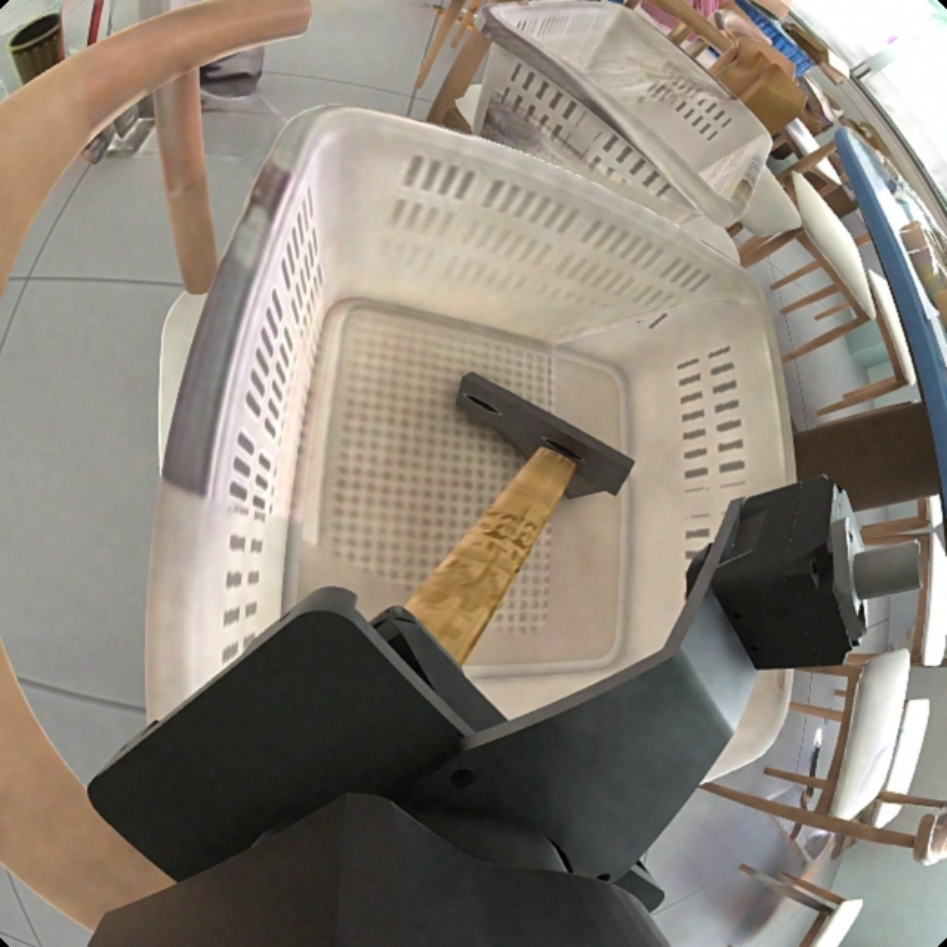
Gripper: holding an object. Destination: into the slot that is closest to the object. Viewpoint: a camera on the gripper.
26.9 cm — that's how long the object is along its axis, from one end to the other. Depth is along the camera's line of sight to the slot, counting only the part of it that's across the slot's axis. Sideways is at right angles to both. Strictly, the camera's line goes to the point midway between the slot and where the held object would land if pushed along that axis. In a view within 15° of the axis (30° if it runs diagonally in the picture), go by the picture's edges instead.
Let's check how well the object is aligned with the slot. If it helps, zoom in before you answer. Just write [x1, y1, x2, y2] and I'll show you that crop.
[430, 400, 590, 560]
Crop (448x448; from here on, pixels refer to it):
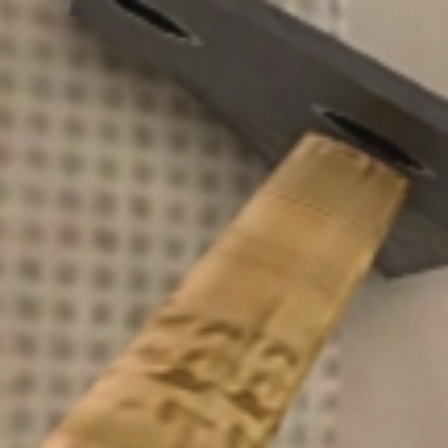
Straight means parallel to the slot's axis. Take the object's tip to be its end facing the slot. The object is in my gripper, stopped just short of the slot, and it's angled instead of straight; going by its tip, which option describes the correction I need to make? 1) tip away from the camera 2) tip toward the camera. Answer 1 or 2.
2
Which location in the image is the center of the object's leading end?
x=360, y=156
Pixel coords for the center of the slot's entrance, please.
x=372, y=139
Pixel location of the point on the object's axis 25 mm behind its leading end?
x=339, y=187
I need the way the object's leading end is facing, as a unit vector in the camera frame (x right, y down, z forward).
[0.39, -0.36, 0.85]
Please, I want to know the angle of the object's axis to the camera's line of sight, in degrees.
23
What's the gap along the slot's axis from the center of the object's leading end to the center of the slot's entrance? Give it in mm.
5.0 mm
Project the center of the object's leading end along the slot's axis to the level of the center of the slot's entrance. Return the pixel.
x=367, y=149
